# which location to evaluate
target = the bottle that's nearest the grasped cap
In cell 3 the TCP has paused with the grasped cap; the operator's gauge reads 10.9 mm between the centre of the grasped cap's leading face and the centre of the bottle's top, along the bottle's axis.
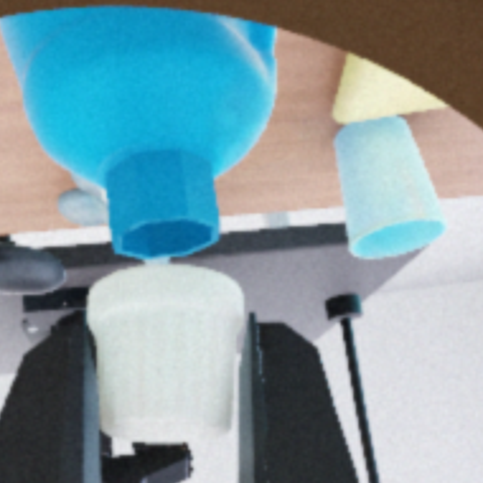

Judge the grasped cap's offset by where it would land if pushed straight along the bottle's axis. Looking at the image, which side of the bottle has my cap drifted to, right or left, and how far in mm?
Left, 1.3 mm
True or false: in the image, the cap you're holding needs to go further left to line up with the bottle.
False
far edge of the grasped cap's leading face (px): (168, 320)
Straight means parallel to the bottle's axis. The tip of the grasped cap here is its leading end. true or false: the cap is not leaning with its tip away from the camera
false
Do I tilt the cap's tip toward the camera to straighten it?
Yes.
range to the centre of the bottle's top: 11.6 cm
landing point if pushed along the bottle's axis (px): (158, 234)
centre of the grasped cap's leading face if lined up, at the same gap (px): (173, 297)
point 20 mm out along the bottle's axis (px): (179, 349)
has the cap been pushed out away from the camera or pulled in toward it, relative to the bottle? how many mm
pulled in toward the camera, 2.8 mm
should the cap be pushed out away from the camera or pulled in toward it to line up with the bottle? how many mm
pushed out away from the camera, 2.8 mm
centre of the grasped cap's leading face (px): (165, 294)
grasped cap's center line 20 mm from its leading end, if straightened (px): (179, 412)
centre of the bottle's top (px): (166, 239)
